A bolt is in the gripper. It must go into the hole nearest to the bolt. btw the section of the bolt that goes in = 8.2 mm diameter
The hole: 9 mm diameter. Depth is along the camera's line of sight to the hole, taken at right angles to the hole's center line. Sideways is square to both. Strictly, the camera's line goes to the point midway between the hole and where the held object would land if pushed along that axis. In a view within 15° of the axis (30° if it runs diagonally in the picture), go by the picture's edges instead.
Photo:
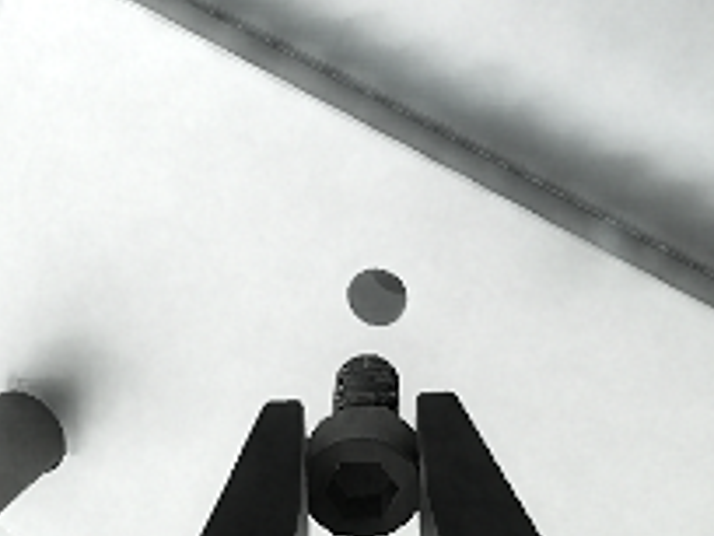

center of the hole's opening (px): (377, 297)
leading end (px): (367, 381)
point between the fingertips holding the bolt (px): (349, 423)
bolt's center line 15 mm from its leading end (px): (364, 433)
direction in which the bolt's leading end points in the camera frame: [0.08, -0.14, 0.99]
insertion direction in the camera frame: [0.31, -0.17, 0.94]
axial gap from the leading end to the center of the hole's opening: 2.2 cm
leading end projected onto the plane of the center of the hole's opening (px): (404, 317)
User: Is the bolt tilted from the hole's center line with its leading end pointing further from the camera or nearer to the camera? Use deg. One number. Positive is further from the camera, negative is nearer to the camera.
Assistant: 8
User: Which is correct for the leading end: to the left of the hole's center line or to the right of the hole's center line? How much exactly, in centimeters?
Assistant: 0.5 cm right
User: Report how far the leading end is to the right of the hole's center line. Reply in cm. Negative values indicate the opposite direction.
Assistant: 0.5
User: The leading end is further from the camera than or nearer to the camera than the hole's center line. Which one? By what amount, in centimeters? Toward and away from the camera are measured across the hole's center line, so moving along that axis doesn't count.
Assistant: 0.0 cm
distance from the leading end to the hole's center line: 0.5 cm
